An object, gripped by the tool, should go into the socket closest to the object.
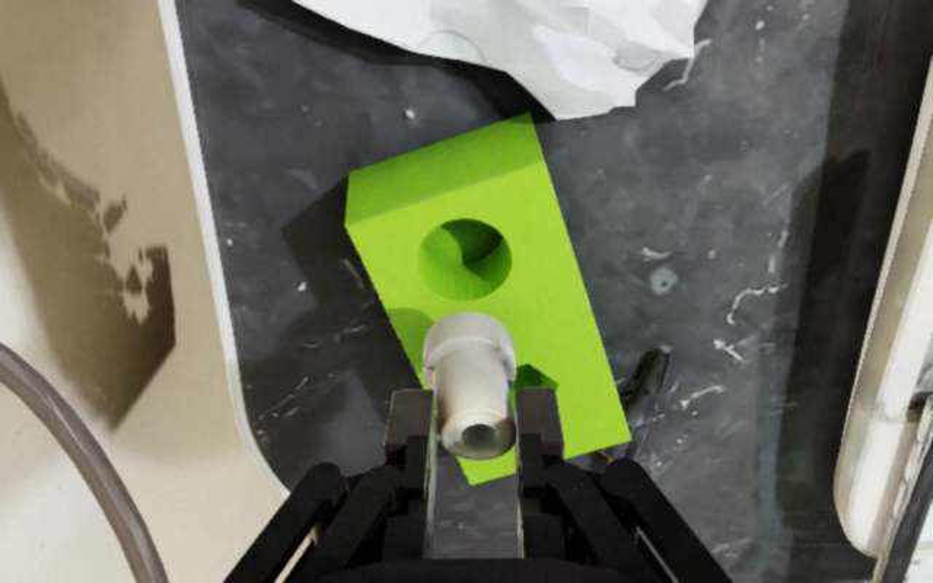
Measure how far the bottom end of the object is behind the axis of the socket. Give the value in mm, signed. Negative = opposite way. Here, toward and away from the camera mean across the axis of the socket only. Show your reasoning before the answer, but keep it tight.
Leading end at (468, 347), socket at (464, 261)
Gap along the axis ≈ 20.8 mm
Pushed straight in, it lands at (463, 293)
Its miss has a component of 32.2 px away from the viewer
Scale that way ≈ 3.48 px/mm
Offset = 32.2 / 3.48 = 9.3 mm
=> 9.3
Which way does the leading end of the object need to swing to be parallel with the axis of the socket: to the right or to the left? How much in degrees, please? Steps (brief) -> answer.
Leading end at (468, 347)
20 mm back along its center line: (468, 409)
If it were straight, that would be at (475, 408)
The difference has a component of 7.5 px to the left
At about 4.9 px/mm, that's 7.5 / 4.9 = 1.5 mm
Its tail end leans asin(1.5 / 20) = 4° that way, so its leading end points to the right
=> Left, 4°
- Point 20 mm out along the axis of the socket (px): (469, 311)
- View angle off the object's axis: 39°
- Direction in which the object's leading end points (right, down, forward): [0.01, -0.58, 0.81]
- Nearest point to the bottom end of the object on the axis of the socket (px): (469, 313)
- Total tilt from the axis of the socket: 4°
